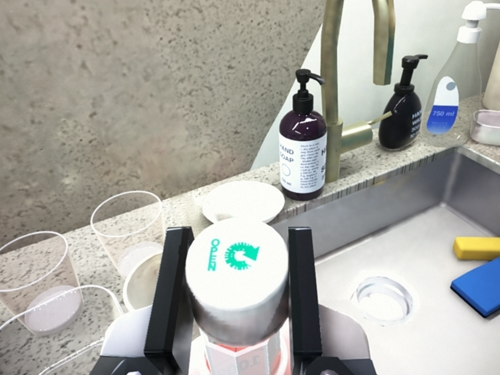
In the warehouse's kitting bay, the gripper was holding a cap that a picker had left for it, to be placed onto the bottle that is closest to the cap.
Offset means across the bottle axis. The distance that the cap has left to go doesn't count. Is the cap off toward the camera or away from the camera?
away from the camera
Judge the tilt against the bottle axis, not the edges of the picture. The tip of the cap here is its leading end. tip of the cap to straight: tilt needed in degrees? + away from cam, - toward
-12°
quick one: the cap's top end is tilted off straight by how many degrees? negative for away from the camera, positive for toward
+12°
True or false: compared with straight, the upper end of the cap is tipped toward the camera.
True
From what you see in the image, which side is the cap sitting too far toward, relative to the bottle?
The right
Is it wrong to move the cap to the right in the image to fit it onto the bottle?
Yes
